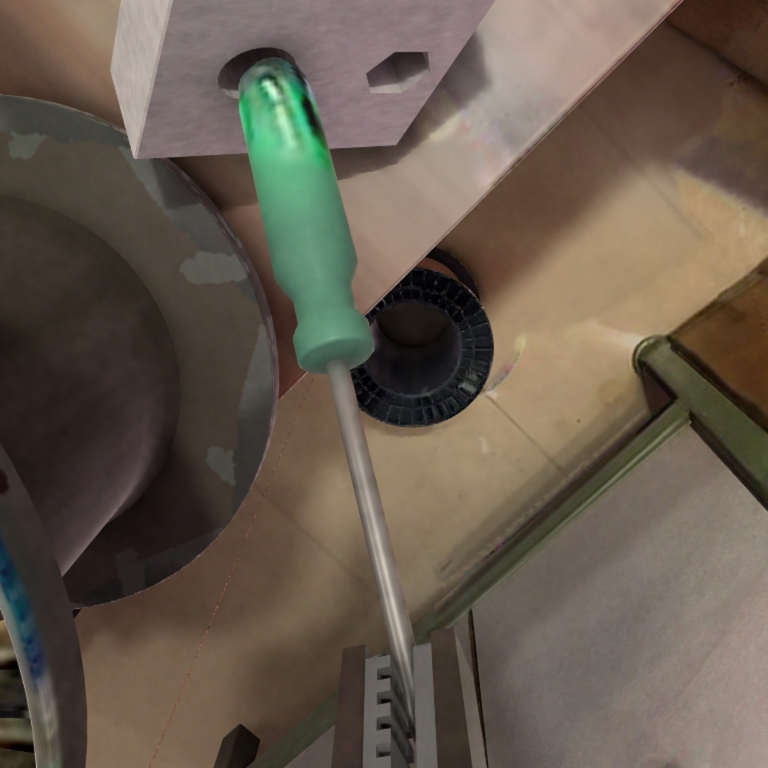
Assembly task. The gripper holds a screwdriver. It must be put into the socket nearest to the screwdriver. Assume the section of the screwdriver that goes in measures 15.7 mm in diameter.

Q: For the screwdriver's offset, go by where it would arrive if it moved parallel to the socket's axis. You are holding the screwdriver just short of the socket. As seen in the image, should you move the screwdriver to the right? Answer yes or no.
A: No
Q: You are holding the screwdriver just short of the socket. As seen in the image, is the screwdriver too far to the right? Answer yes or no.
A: Yes
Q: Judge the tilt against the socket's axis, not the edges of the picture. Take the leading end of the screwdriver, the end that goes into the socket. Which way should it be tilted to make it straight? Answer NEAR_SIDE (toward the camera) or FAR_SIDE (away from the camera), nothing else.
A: NEAR_SIDE
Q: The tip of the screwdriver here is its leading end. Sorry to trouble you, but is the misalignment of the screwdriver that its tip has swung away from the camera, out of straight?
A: Yes
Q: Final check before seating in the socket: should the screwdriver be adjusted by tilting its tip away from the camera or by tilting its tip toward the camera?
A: It should be adjusted by tilting its tip 9° toward the camera.
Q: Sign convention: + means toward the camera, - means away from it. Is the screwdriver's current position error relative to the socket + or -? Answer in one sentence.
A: The error is +.
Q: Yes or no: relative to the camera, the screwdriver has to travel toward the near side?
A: No
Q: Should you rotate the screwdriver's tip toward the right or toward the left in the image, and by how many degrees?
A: Toward the left, 3°
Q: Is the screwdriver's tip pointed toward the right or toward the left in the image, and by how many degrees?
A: Toward the right, 3°
